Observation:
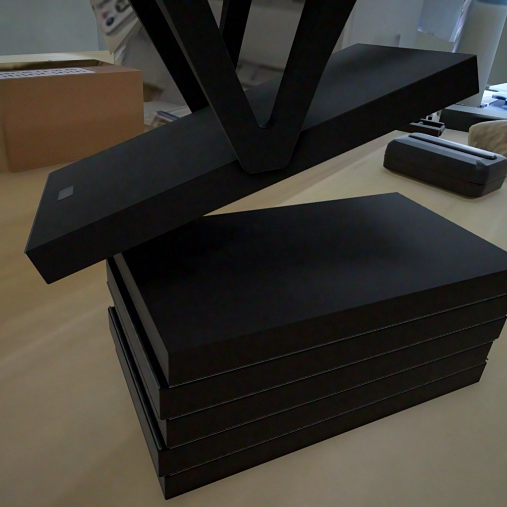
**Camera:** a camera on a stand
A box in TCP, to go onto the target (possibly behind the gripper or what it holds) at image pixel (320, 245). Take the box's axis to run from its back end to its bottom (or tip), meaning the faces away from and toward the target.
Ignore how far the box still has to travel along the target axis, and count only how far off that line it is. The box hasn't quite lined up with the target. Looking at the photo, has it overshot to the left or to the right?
It has overshot to the left.
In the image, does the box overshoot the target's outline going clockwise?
Yes.
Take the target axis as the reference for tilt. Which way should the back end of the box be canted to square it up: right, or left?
It should be canted right.
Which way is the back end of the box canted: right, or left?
It's canted left.
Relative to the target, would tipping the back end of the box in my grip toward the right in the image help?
Yes
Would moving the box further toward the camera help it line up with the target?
Yes
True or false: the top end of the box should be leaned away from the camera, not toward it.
True
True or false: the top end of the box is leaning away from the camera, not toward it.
False
